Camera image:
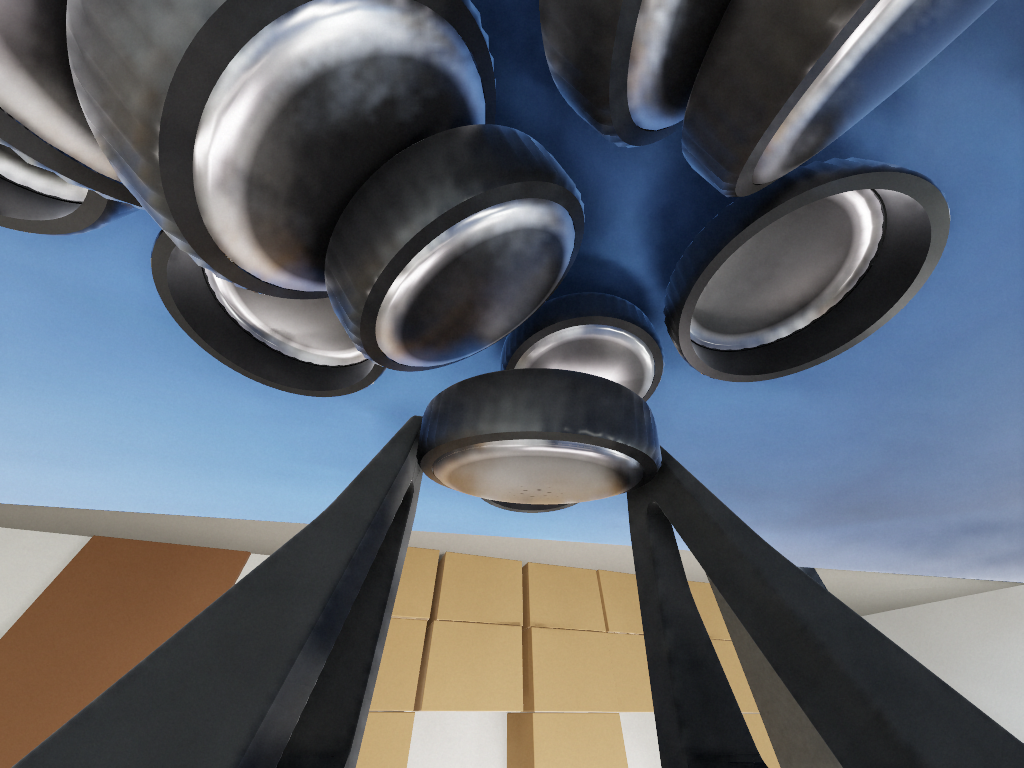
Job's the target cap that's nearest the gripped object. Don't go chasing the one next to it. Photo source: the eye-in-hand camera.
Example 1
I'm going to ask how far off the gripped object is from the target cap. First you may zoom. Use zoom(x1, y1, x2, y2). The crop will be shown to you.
zoom(330, 240, 700, 610)
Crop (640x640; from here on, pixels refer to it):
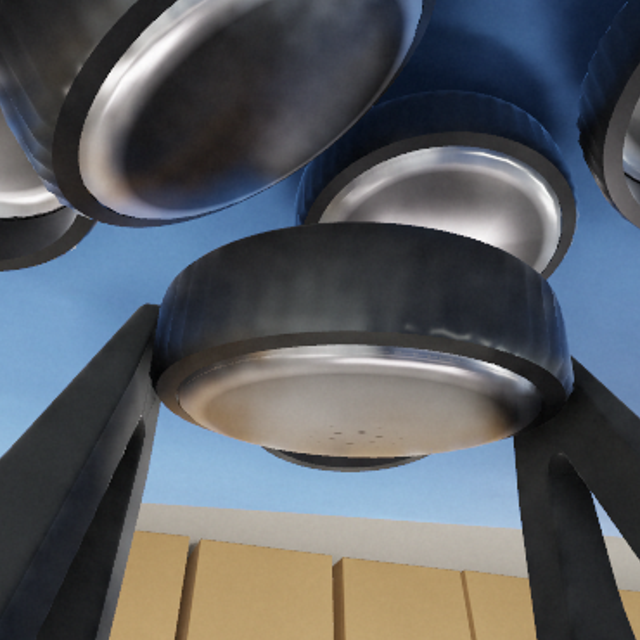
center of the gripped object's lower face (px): [355, 327]
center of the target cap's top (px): [437, 260]
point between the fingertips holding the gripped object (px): [351, 349]
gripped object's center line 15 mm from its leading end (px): [355, 427]
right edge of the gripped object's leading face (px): [556, 317]
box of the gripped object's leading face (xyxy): [163, 218, 558, 387]
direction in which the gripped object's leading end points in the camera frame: [0.04, -0.85, 0.53]
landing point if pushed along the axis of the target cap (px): [348, 218]
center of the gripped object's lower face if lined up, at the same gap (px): [461, 368]
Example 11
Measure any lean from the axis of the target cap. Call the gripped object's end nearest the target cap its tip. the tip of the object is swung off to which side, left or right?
right
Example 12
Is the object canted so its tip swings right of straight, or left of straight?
Right
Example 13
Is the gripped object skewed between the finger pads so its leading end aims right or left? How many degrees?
left, 0.6°
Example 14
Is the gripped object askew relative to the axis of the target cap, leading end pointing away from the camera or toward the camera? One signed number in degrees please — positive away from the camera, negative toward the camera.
-13.1
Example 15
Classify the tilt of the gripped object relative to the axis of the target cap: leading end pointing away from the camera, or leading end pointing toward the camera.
toward
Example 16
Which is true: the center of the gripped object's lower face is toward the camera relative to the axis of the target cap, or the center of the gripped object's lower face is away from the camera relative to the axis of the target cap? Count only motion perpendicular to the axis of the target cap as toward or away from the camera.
toward
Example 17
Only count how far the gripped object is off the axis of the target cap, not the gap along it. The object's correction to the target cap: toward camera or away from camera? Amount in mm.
Away from camera, 14.6 mm.
